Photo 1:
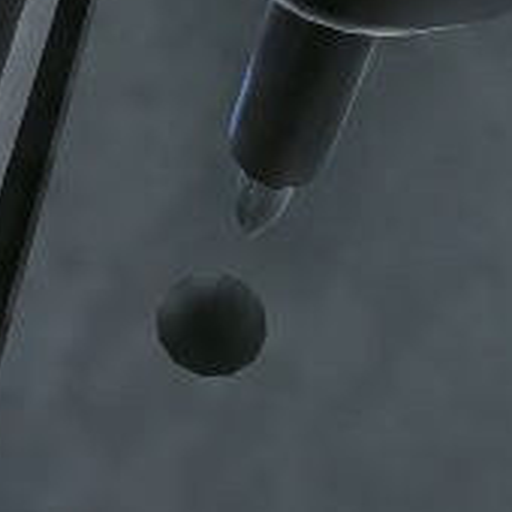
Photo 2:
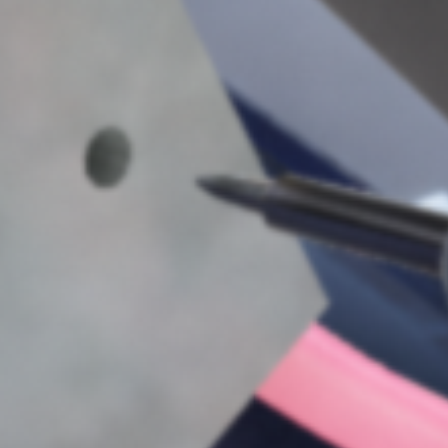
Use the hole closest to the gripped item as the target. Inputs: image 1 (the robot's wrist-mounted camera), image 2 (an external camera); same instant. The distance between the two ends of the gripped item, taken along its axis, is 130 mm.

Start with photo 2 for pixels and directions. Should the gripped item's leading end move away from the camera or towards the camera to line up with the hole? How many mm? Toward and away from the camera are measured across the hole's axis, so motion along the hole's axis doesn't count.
0.0 mm
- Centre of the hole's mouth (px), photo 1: [211, 323]
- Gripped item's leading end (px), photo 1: [249, 230]
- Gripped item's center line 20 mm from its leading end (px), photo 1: [317, 38]
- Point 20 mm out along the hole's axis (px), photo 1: [273, 166]
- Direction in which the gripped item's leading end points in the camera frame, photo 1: [-0.21, 0.56, 0.80]
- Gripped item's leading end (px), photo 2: [198, 181]
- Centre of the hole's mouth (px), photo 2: [108, 157]
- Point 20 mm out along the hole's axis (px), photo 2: [260, 195]
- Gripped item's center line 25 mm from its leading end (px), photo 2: [424, 239]
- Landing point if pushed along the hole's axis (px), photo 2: [108, 158]
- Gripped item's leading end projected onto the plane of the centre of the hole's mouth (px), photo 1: [213, 322]
